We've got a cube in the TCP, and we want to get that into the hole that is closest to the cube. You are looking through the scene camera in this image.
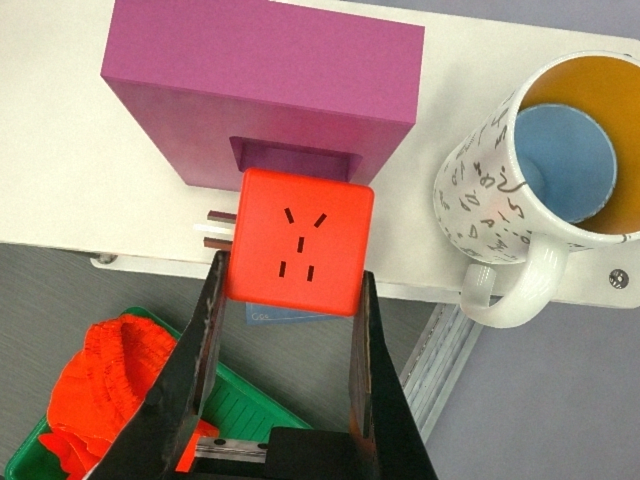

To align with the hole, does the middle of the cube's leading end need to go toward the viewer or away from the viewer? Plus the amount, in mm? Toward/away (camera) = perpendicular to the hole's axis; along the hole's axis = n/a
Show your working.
Leading end at (308, 183), hole at (294, 164)
Gap along the axis ≈ 8.6 mm
Pushed straight in, it lands at (310, 167)
Its miss has a component of 0.4 px away from the viewer
Scale that way ≈ 0.57 px/mm
Offset = 0.4 / 0.57 = 0.7 mm
=> Toward, 0.7 mm
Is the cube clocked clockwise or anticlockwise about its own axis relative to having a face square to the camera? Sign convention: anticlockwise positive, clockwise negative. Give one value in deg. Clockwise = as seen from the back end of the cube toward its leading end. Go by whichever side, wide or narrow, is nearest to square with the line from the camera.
-1
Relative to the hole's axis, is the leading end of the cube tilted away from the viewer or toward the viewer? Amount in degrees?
Toward, 7 degrees
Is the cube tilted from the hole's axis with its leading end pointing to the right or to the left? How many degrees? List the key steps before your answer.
Leading end at (308, 183)
50 mm back along its center line: (293, 280)
If it were straight, that would be at (296, 281)
The difference has a component of 2.2 px to the left
At about 1.99 px/mm, that's 2.2 / 1.99 = 1.1 mm
Its back end leans asin(1.1 / 50) = 1° that way, so its leading end points to the right
=> Right, 1 degree
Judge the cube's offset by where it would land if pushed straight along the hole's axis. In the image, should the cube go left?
Yes
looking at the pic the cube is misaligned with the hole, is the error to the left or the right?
to the right
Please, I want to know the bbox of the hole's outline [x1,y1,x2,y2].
[227, 134, 365, 187]
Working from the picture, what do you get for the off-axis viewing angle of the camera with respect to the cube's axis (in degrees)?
82 degrees
